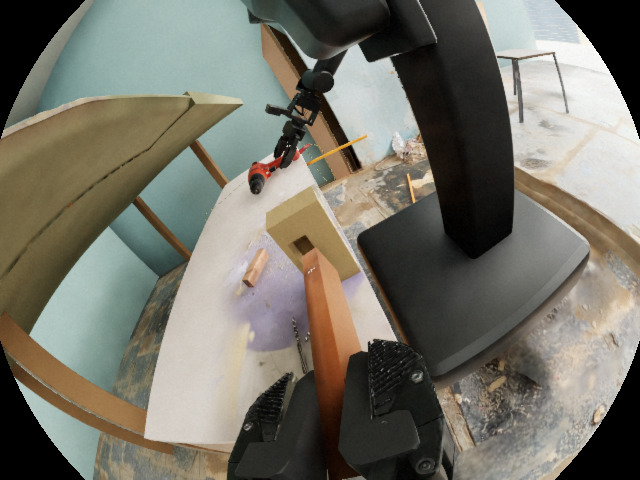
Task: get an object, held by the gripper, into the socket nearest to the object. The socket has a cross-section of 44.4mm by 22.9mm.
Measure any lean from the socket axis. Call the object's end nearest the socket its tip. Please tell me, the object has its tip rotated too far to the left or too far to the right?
Too far to the right.

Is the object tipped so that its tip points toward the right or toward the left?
Its tip points toward the right.

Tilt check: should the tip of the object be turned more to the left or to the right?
left

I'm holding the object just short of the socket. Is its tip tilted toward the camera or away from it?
Away from the camera.

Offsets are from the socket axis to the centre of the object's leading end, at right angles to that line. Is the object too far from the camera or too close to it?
Too far from the camera, by 2.6 mm.

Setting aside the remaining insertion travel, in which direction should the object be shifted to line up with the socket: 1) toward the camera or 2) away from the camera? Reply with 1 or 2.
1

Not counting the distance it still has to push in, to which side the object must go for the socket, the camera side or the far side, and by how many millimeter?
To the camera side, 2.6 mm.

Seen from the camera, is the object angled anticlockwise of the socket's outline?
Yes

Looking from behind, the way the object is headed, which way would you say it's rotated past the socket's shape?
Counterclockwise.

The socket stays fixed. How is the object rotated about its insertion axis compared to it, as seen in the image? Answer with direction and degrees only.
counterclockwise 7 degrees

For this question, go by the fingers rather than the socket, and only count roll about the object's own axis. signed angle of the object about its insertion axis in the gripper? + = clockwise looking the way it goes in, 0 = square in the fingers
-8°

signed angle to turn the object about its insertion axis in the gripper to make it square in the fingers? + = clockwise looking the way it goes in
+8°

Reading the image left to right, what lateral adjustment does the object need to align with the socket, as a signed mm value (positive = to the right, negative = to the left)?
-11.1 mm

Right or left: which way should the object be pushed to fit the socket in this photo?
It should be pushed to the left.
